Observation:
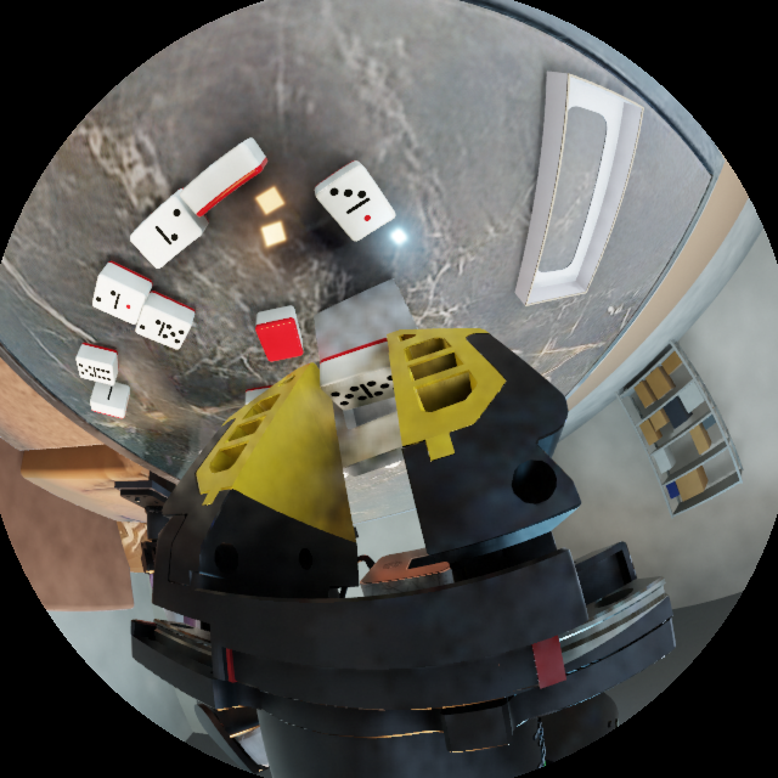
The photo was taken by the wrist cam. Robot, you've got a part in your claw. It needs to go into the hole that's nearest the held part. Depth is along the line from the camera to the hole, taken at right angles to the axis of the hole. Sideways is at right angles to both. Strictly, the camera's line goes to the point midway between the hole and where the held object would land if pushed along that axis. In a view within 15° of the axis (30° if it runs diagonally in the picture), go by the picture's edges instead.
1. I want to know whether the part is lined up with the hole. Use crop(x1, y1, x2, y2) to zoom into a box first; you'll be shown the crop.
crop(290, 300, 470, 480)
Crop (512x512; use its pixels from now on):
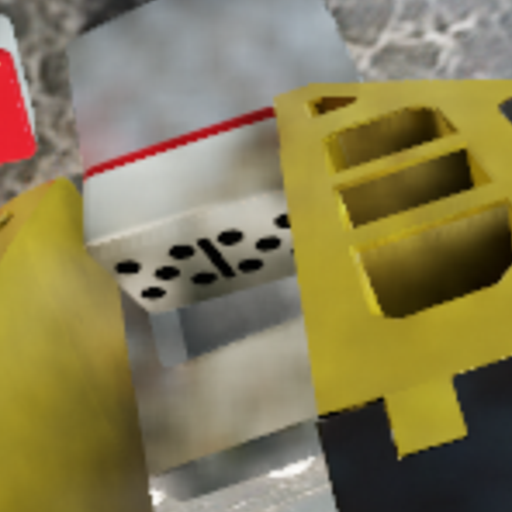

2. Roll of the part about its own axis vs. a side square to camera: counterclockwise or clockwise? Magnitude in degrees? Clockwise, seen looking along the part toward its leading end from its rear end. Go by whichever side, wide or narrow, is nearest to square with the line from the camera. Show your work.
Across its leading end, its midline runs from (149, 280) to (333, 226)
Square to the camera, that would run from (159, 311) to (318, 196)
So it's rolled about 23° clockwise
Answer: 23° clockwise

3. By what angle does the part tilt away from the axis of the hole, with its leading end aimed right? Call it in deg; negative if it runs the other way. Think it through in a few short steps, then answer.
Leading end at (238, 254)
20 mm back along its center line: (185, 180)
If it were straight, that would be at (182, 184)
The difference has a component of 5.0 px right
At about 8.0 px/mm, that's 5.0 / 8.0 = 0.6 mm
Its rear end leans asin(0.6 / 20) = 2° that way, so its leading end points left
Answer: -2

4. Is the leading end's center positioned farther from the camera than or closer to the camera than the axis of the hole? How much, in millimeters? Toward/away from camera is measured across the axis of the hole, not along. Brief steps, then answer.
Leading end at (238, 254), hole at (253, 275)
Gap along the axis ≈ 0.7 mm
Pushed straight in, it lands at (240, 256)
Its miss has a component of 22.9 px farther from the camera
Scale that way ≈ 5.81 px/mm
Offset = 22.9 / 5.81 = 3.9 mm
Answer: 3.9 mm farther

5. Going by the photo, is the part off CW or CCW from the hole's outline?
It's off 7° CW.

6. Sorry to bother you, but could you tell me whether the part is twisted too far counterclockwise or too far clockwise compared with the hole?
Clockwise

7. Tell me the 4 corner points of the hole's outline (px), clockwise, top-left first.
(139, 267), (342, 181), (382, 283), (161, 370)

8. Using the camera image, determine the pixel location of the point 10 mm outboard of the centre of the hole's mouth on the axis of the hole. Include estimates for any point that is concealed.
(227, 244)

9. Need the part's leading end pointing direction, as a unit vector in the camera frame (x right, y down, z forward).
[0.29, 0.46, 0.84]
